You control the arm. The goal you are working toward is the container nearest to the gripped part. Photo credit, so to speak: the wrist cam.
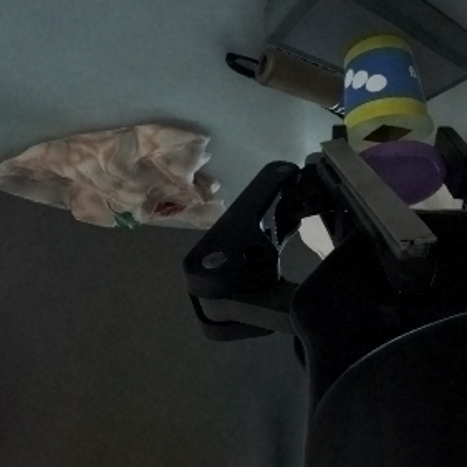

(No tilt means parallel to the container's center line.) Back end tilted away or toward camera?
toward

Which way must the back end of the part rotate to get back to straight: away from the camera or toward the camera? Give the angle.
Away from the camera, 19°

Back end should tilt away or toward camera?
away

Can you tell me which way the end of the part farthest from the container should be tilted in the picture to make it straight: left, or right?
Left
